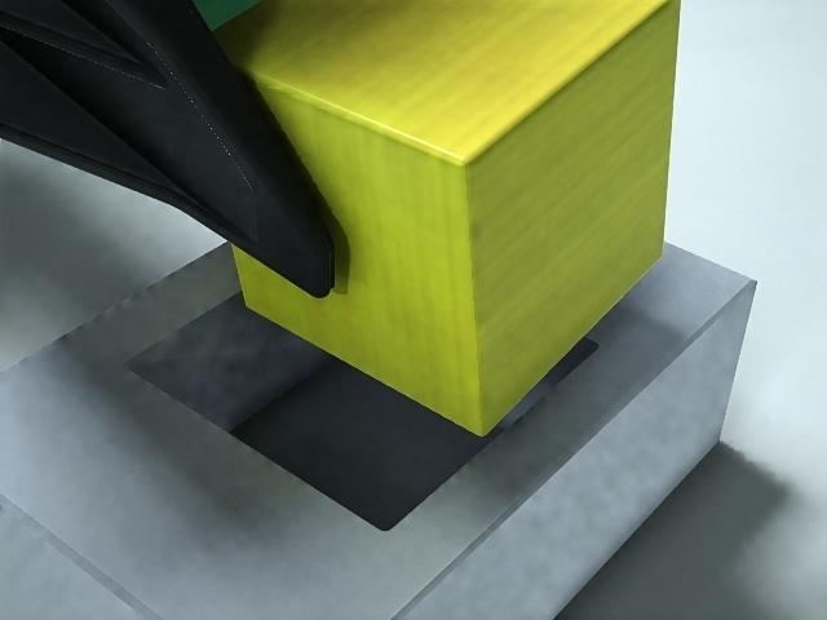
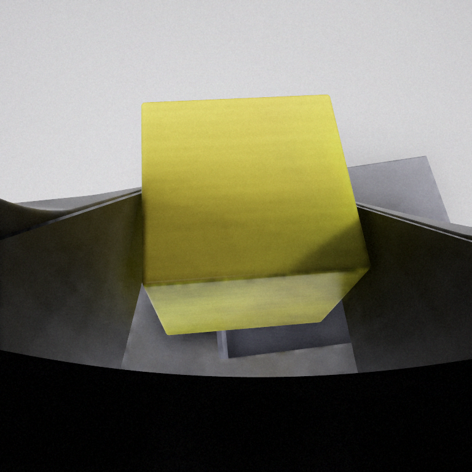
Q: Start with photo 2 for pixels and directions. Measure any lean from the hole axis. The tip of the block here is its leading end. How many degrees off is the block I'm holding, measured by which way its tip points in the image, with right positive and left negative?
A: -9°

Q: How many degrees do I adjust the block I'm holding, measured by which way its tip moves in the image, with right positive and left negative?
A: 9°

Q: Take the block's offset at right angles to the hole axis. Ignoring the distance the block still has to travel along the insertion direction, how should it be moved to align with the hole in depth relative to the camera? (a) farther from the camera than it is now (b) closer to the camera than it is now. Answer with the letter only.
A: b

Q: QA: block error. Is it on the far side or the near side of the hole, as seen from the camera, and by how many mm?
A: Far side, 4.2 mm

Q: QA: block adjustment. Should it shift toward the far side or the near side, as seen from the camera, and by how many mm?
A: Near side, 4.2 mm

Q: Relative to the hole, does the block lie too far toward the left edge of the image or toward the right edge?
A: It lies too far toward the left edge.
